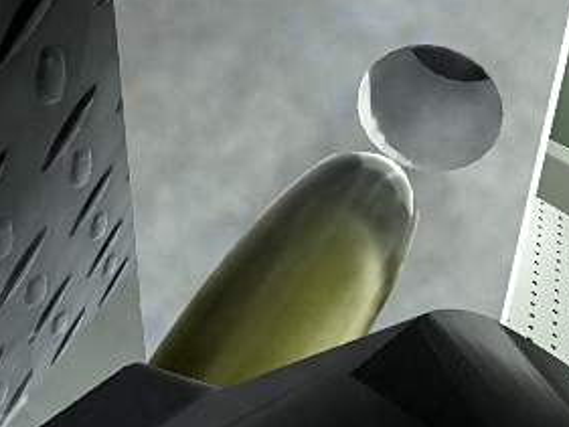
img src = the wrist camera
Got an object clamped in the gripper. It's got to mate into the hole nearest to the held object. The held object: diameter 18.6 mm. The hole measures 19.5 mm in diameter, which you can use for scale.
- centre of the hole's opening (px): (428, 110)
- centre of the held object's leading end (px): (375, 184)
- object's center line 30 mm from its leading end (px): (267, 336)
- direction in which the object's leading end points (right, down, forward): [0.50, -0.60, 0.62]
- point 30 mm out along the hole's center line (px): (370, 242)
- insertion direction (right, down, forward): [0.38, -0.59, 0.71]
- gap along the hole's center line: 13 mm
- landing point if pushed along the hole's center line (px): (398, 134)
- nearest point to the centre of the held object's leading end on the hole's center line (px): (406, 160)
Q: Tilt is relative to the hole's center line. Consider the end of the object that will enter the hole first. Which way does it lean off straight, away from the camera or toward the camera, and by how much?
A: Toward the camera, 6°
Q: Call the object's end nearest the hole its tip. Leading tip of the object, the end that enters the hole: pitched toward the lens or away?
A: Toward the lens
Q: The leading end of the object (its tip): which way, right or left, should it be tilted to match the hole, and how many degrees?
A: Left, 7°
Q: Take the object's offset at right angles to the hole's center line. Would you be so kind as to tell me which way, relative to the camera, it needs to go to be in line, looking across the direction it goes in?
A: Toward the camera
